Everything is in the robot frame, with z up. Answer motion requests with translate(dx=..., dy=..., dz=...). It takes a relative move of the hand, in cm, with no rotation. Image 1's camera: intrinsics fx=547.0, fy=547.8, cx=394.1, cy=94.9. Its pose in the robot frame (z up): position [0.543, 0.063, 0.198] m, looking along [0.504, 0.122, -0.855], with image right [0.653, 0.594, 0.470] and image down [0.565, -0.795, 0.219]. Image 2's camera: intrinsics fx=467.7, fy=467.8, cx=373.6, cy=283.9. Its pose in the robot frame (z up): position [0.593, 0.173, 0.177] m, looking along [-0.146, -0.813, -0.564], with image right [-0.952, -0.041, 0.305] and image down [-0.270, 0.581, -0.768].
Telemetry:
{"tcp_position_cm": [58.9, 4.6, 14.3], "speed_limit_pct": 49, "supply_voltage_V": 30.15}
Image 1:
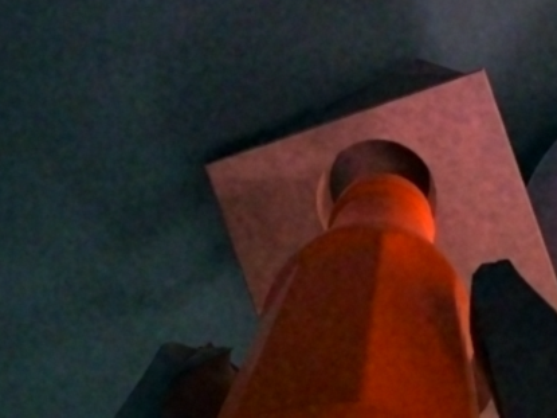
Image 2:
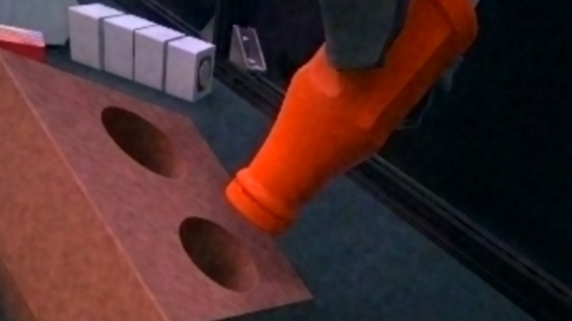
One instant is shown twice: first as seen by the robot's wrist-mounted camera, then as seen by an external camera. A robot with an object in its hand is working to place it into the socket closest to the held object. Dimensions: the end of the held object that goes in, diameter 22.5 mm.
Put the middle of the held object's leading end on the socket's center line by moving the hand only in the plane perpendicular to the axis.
translate(dx=-0.2, dy=0.0, dz=-0.1)
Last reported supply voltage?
30.15 V
